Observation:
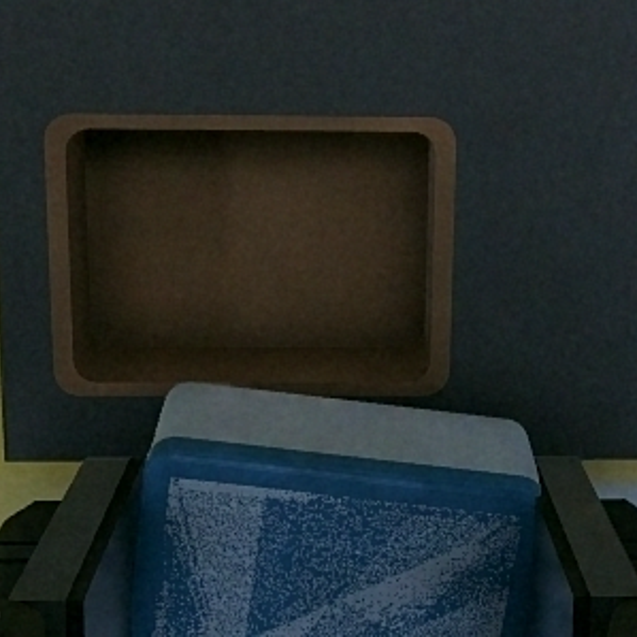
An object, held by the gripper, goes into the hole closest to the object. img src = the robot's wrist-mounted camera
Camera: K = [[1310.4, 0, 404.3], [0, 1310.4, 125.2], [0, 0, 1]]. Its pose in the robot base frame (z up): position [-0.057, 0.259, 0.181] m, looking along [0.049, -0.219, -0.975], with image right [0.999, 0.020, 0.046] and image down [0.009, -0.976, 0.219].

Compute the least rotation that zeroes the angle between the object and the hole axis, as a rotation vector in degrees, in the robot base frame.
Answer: [-2, 0, 0]
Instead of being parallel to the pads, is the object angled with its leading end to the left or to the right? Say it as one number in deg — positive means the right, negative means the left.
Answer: -0.1
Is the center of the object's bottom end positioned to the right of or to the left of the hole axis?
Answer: right
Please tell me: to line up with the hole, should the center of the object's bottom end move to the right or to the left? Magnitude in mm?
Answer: 12 mm left
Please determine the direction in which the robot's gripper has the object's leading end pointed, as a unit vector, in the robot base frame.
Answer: [0.00, 0.03, -1.00]
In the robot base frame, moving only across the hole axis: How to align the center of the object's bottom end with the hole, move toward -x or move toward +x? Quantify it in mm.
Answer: 10 mm -x
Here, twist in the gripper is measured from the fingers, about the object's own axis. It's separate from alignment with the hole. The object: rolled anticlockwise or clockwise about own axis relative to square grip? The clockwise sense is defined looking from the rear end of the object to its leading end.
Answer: clockwise
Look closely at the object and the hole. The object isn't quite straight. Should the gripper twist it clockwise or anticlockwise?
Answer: anticlockwise
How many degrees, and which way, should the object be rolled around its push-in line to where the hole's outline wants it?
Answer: 7.4° counterclockwise.
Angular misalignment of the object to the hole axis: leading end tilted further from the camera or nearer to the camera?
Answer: nearer
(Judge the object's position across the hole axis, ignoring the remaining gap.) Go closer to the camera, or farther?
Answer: Closer.
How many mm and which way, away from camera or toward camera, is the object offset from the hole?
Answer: 29 mm away from the camera.
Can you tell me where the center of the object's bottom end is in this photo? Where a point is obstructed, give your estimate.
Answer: (333, 509)
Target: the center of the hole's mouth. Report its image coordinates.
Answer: (252, 259)
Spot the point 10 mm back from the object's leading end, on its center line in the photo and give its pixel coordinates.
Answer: (332, 556)
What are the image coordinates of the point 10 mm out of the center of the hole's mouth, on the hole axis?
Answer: (246, 287)
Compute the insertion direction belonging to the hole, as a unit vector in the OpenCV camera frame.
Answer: [-0.05, -0.22, 0.97]
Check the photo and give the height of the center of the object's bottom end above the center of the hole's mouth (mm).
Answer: 6
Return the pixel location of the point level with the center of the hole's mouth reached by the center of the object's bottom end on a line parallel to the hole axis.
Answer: (333, 485)
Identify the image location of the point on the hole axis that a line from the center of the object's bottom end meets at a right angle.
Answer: (248, 275)
